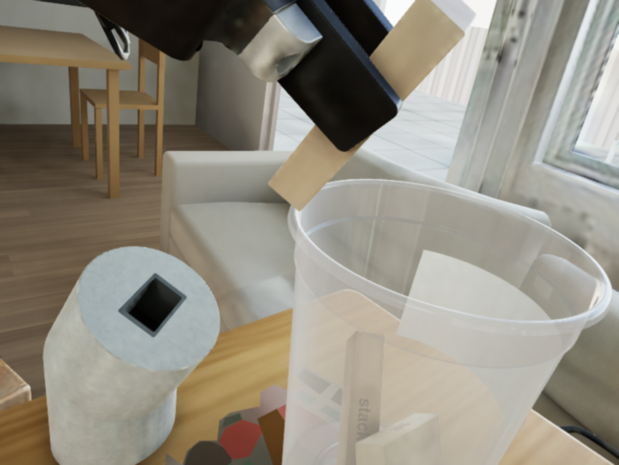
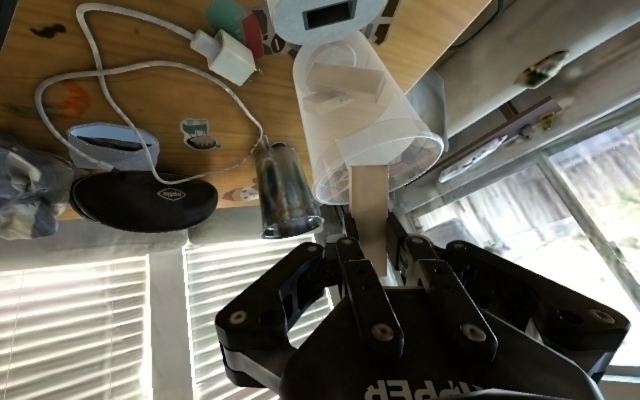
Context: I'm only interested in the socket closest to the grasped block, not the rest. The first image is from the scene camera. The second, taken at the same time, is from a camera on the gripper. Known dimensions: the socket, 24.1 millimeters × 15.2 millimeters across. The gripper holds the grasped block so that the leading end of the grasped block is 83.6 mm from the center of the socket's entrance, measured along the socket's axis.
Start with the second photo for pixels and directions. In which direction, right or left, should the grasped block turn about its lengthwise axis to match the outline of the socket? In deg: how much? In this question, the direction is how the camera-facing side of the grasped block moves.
left, 2°
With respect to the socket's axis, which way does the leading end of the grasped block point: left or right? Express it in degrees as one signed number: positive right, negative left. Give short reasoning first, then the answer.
Leading end at x=367, y=165
50 mm back along its center line: x=368, y=238
If it were straight, that would be at x=380, y=238
The difference has a component of 12.4 px left
At about 1.49 px/mm, that's 12.4 / 1.49 = 8.3 mm
Its back end leans asin(8.3 / 50) = 10° that way, so its leading end points right
Answer: 10
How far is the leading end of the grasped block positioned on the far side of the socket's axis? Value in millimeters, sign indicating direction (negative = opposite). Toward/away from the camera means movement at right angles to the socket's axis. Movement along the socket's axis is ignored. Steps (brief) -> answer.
The second photo: leading end at x=367, y=165, socket at x=329, y=15
The first photo: leading end at x=296, y=182, socket at x=154, y=303
Let g be the gap along the axis, d the offset away from the second photo's camera, and s the offset to the right in the second photo
s ≈ 6.4 mm
In the second photo it looks 81.3 mm out along the axis: 0.89 g + 0.46 d - 0.01 s = 81.3
In the first photo it looks 15.2 mm across the axis (right is positive): 1.0 d - 0.06 s = 15.2
Solving: g = 83.4 mm, d = 15.6 mm
Answer: 15.6
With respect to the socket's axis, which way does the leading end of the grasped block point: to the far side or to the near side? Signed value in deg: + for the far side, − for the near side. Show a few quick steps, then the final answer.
If it were straight, the grasped block would be seen about 93° from end-on
It's seen about 93° from end-on
Its back end leans 93 - 93 = 0°
Answer: 0
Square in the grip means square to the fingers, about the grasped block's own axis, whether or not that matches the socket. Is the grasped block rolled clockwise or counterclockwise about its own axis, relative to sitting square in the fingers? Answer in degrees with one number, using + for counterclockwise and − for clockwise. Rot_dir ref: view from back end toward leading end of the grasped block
-2
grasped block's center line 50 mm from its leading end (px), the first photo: x=388, y=77
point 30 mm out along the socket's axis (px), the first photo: x=185, y=261
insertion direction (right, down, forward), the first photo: [-0.57, 0.63, 0.52]
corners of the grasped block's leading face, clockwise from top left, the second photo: x=348, y=165, x=382, y=164, x=388, y=165, x=351, y=166
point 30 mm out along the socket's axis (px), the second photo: x=340, y=73
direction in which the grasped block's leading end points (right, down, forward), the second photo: [-0.04, -0.98, -0.18]
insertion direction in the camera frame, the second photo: [-0.20, -0.97, -0.15]
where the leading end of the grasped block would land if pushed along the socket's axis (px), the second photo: x=343, y=26
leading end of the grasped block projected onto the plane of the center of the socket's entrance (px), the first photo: x=191, y=312
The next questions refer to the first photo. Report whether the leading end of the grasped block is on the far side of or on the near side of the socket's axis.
far side
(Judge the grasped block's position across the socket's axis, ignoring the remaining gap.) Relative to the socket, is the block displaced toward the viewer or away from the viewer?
Away from the viewer
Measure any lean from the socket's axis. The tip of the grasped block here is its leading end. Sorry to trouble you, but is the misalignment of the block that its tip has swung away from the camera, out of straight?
Yes
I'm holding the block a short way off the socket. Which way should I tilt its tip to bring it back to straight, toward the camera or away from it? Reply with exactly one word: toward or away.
toward
